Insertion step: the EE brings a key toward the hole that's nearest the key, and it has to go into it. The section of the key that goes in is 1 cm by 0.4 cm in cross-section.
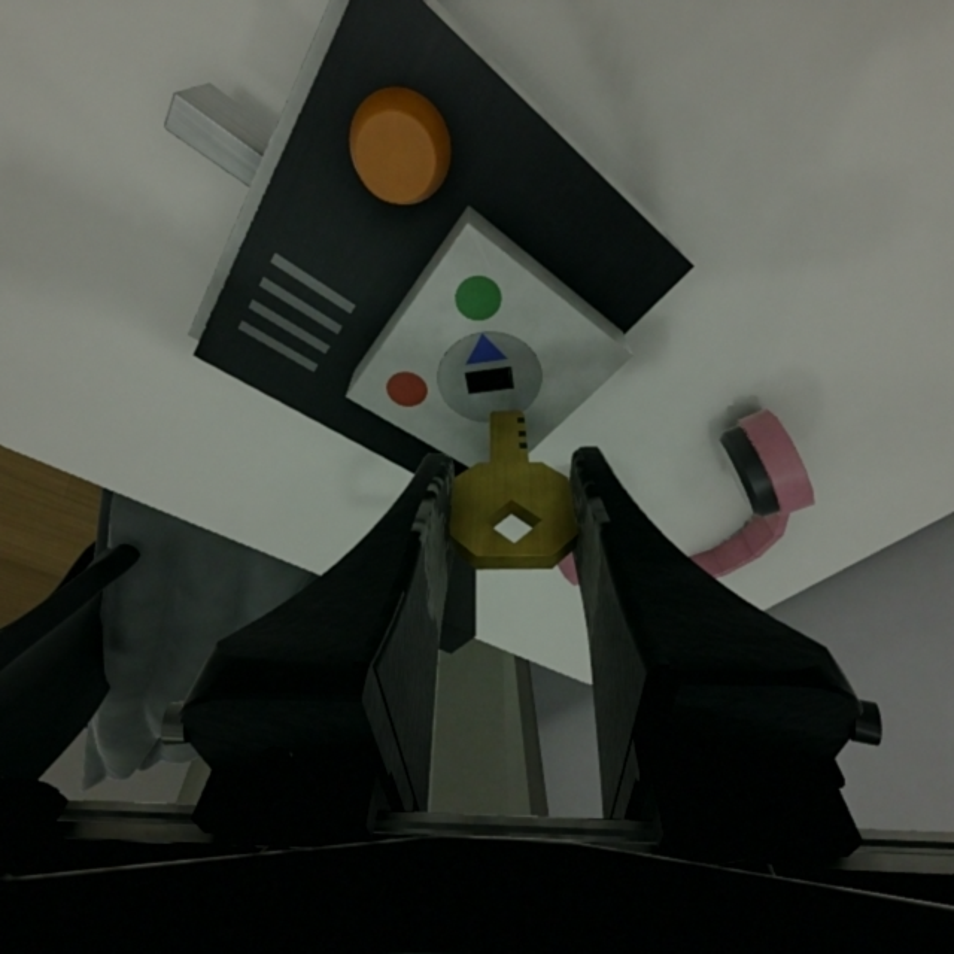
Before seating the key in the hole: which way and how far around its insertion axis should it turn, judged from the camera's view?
counterclockwise 7°
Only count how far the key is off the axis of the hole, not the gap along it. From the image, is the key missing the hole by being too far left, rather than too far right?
No
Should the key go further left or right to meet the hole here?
left
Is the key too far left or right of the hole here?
right
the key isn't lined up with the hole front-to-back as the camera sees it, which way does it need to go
forward, toward the camera
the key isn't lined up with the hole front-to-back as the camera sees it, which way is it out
back, away from the camera
